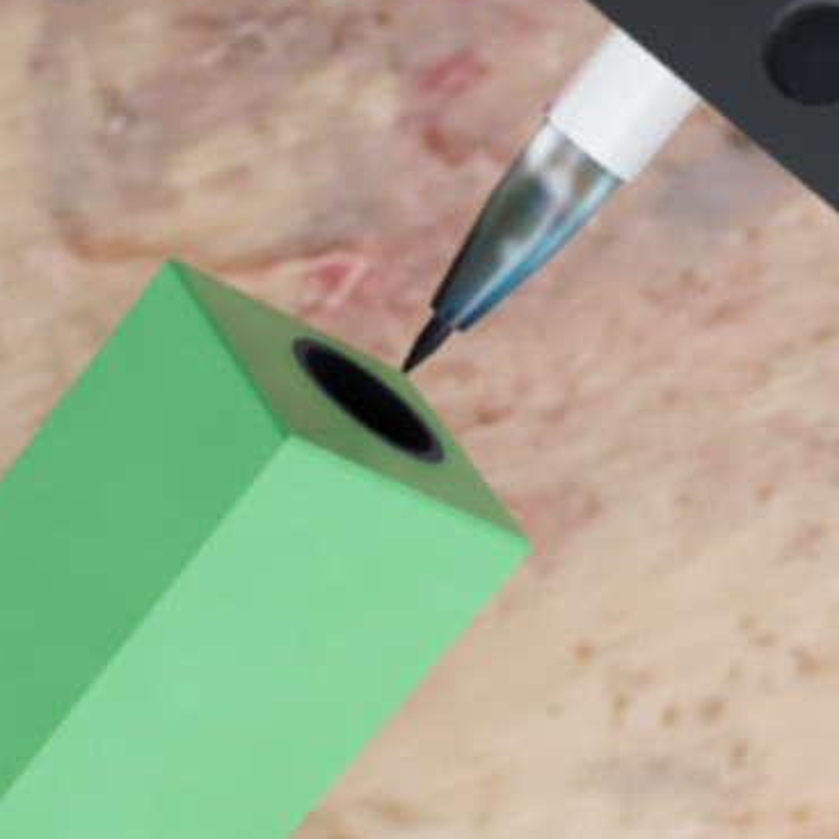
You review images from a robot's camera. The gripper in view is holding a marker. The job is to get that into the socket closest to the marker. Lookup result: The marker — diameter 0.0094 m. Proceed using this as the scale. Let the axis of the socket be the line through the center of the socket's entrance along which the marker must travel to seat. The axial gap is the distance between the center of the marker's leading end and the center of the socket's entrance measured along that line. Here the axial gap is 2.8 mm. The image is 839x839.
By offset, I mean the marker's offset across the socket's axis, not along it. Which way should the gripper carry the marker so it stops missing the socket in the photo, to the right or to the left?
It should carry it to the left.
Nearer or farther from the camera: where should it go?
nearer
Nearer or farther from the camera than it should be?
farther
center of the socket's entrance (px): (369, 400)
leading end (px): (402, 373)
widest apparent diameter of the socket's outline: 159 px
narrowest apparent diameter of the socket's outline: 41 px
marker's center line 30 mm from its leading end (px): (625, 99)
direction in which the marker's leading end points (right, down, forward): [-0.63, 0.74, 0.23]
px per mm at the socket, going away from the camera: 3.0
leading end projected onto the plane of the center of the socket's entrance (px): (382, 398)
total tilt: 0.6 deg
